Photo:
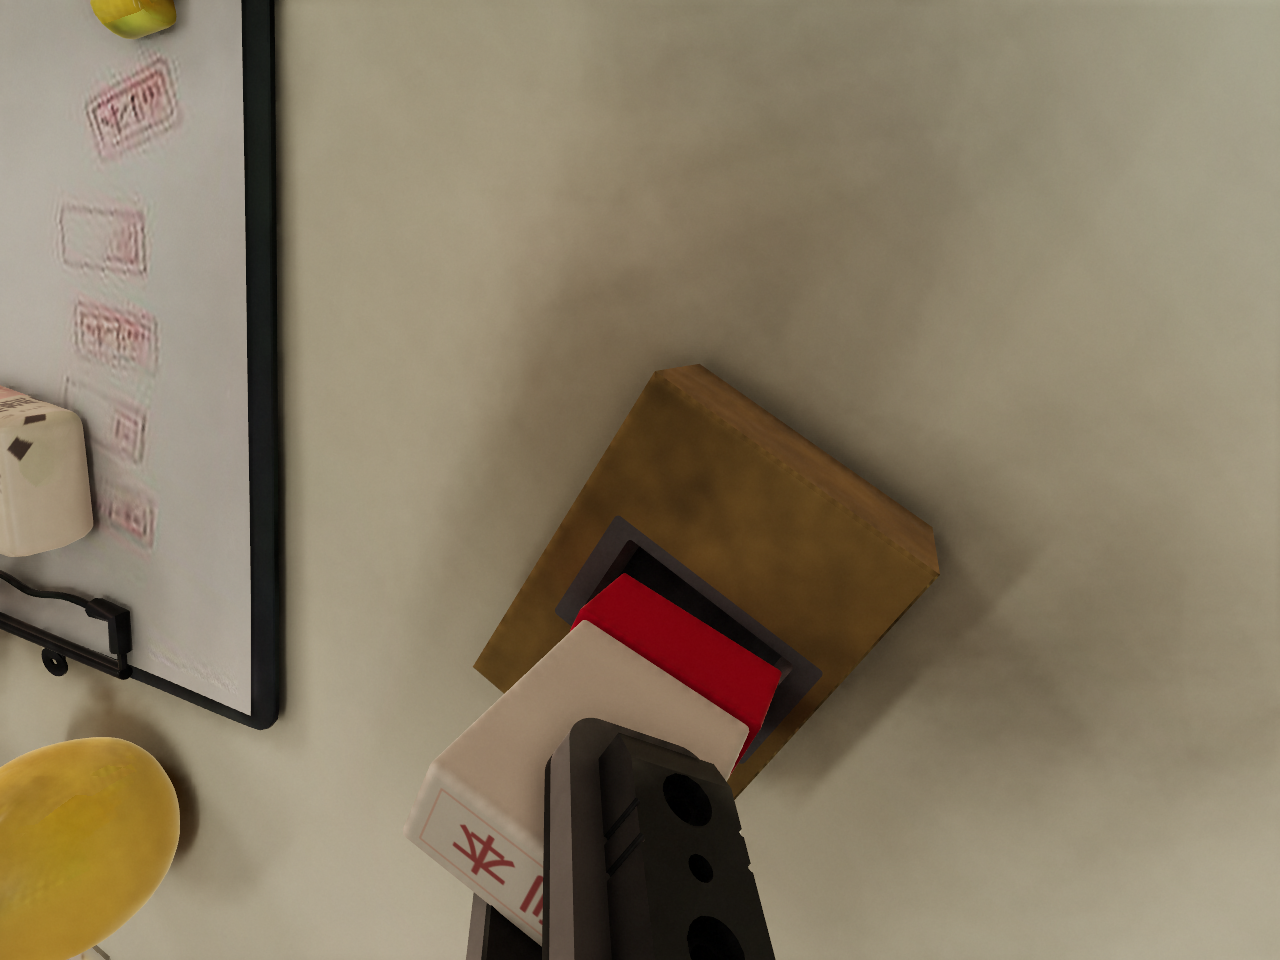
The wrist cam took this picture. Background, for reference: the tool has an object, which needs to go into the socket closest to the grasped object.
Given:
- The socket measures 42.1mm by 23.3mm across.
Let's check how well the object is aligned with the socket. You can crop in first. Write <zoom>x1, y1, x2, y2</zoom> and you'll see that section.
<zoom>420, 480, 900, 960</zoom>
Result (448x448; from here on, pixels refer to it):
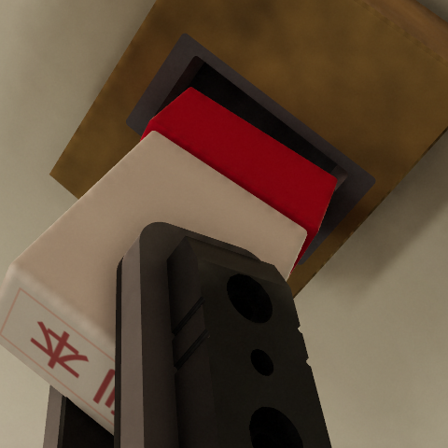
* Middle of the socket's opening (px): [242, 149]
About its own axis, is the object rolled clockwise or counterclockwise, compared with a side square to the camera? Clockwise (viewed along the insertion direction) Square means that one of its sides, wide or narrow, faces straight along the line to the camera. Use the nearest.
Counterclockwise
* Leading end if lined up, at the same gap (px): [236, 158]
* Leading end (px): [244, 162]
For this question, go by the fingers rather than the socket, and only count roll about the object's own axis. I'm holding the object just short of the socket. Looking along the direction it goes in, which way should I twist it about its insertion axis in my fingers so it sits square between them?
Clockwise
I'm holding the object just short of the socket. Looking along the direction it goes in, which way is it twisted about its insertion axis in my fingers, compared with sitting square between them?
Counterclockwise
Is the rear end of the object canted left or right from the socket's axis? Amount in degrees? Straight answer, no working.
1° left
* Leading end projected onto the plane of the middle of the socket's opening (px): [250, 153]
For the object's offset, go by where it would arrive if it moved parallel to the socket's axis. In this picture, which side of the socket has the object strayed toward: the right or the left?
It has strayed toward the right.
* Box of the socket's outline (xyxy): [146, 54, 350, 243]
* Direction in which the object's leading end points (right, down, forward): [0.36, -0.20, 0.91]
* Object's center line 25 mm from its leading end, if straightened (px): [204, 221]
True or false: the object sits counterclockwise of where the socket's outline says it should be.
True.
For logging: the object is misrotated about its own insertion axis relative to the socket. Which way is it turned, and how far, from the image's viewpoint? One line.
counterclockwise 7 degrees
